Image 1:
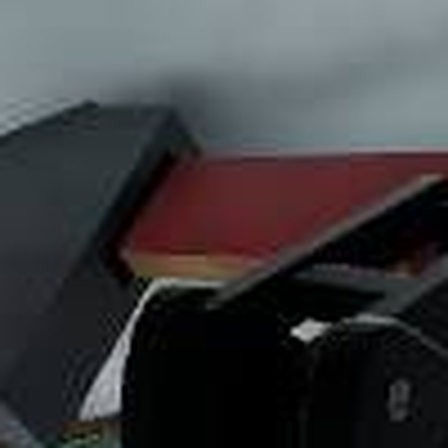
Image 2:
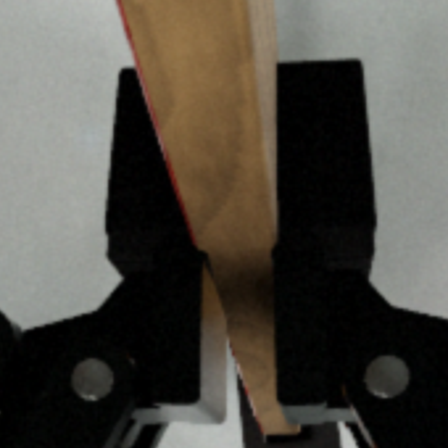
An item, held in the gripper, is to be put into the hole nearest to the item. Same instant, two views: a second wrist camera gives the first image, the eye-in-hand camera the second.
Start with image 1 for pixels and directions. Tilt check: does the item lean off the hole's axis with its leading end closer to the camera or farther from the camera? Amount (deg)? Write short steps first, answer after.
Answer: If it were straight, the item would be seen about 49° from end-on
It's seen about 51° from end-on
Its tail end leans 51 - 49 = 2° farther from the camera, so its leading end points closer to the camera
Final answer: closer, 2°
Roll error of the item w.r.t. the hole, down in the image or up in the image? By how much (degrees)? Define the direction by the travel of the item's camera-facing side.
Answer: up, 6°
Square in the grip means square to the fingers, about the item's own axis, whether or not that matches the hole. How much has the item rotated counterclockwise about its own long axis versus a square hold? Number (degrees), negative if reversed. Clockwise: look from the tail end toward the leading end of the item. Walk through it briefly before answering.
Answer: Across its leading end, its midline runs from (147, 201) to (164, 229)
Square in the fingers, that would run from (147, 201) to (165, 229)
So it's rolled about 1° clockwise
Final answer: -1
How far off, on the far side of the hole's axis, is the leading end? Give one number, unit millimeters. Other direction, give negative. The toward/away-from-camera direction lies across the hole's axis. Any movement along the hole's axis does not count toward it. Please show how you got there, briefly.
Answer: Leading end at (156, 215), hole at (146, 216)
Gap along the axis ≈ 2.3 mm
Pushed straight in, it lands at (146, 214)
Its miss has a component of 0.4 px farther from the camera
Scale that way ≈ 3.65 px/mm
Offset = 0.4 / 3.65 = 0.1 mm
Final answer: 0.1
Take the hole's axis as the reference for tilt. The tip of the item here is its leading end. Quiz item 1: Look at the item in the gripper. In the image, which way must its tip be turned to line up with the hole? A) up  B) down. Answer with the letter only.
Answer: A
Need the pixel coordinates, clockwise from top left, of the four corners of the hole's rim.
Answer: (166, 146), (188, 178), (125, 290), (99, 257)
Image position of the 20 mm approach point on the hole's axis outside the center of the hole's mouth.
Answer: (235, 224)
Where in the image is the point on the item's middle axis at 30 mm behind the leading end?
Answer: (301, 218)
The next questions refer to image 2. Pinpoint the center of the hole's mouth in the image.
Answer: (281, 376)
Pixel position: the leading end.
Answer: (280, 372)
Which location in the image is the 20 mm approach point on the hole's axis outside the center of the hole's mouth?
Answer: (278, 352)
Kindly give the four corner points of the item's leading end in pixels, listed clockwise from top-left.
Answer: (262, 314), (298, 313), (300, 434), (261, 434)
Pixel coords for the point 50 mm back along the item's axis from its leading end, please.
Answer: (262, 271)
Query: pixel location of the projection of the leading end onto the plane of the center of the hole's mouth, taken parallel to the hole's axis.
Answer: (280, 375)
